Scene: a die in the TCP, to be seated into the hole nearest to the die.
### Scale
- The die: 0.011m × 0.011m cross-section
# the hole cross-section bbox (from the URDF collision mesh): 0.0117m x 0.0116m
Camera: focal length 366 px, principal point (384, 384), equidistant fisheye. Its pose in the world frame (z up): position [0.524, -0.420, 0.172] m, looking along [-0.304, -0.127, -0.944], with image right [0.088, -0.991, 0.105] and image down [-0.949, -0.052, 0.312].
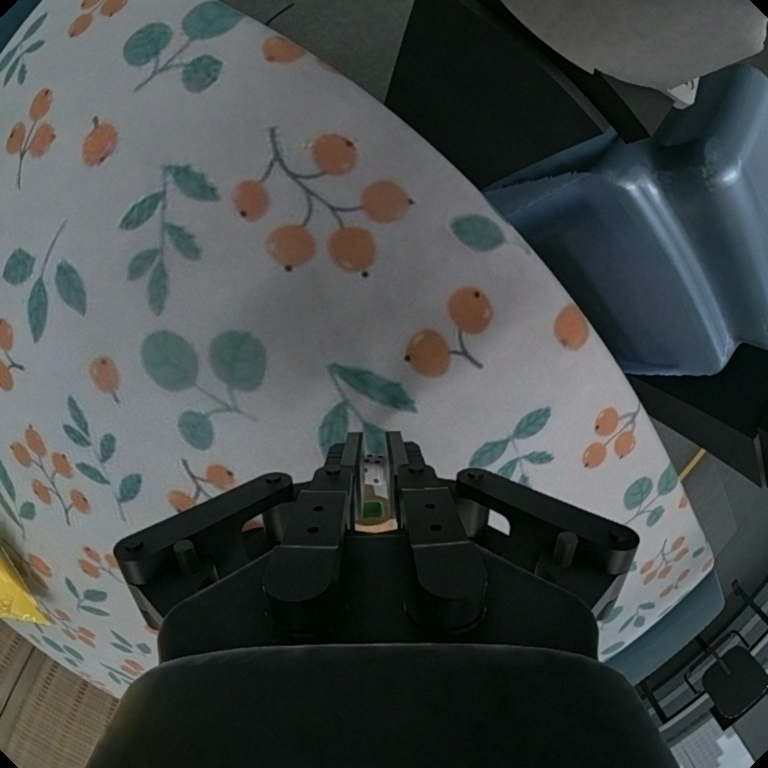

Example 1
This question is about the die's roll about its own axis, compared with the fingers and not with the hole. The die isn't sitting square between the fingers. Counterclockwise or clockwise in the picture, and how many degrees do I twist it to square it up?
Counterclockwise, 16°

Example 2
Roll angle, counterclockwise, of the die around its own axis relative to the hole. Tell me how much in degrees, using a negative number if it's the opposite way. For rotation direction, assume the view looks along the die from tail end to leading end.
-20

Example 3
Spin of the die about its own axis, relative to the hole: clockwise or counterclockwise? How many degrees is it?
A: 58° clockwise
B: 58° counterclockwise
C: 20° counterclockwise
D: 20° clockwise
D

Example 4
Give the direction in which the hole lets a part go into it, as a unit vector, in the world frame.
[-1.00, -0.10, 0.00]

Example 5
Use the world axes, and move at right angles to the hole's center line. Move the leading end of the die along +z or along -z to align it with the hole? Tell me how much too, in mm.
+z, 2.0 mm

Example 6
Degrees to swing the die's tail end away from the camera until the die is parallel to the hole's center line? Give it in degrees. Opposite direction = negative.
-2

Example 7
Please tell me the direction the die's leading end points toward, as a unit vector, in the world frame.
[-0.99, -0.10, 0.03]

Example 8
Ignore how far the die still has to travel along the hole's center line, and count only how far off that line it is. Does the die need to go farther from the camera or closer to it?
Closer to the camera, by 2.1 mm.

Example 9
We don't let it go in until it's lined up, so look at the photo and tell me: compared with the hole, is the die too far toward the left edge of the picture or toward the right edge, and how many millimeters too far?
Toward the right edge, 2.7 mm

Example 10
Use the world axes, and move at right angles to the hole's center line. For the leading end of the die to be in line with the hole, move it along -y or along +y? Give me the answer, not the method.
+y
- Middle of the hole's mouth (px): (369, 509)
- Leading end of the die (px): (374, 479)
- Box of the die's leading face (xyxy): [359, 472, 388, 487]
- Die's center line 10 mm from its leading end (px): (373, 460)
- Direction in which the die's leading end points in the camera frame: [0.02, 0.96, 0.29]
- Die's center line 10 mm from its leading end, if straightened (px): (374, 461)
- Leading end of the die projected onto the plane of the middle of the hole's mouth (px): (375, 506)
